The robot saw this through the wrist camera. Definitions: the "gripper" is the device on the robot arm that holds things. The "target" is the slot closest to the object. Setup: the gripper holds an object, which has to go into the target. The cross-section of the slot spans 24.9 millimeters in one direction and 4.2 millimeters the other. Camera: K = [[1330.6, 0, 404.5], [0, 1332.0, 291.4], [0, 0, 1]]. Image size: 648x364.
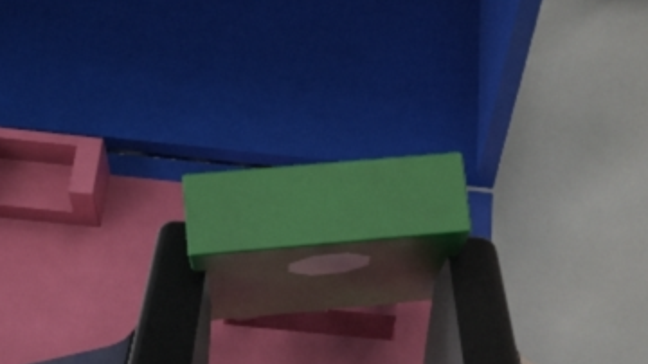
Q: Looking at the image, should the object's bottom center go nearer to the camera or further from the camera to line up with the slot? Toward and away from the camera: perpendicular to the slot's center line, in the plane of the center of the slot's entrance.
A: nearer

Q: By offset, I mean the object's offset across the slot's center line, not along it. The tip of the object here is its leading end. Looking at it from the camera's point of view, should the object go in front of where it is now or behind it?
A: front

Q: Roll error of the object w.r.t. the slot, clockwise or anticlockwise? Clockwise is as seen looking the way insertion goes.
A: anticlockwise

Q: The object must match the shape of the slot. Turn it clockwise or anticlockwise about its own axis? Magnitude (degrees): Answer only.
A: clockwise, 11°

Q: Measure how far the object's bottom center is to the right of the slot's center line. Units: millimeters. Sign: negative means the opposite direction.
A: 0.4

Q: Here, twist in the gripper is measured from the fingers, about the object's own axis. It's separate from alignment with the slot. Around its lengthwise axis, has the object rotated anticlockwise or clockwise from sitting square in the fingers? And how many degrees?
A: anticlockwise, 9°

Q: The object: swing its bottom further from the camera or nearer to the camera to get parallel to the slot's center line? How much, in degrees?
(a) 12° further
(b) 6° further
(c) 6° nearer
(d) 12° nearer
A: d

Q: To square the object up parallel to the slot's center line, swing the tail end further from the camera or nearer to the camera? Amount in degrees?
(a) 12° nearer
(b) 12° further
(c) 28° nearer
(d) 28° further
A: b
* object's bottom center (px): [314, 308]
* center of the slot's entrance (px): [310, 320]
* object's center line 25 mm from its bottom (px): [319, 267]
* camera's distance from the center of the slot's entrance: 19.3 cm
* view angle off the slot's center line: 24°

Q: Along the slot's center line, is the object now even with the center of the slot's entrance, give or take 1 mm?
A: yes
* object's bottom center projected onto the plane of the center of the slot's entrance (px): [314, 310]
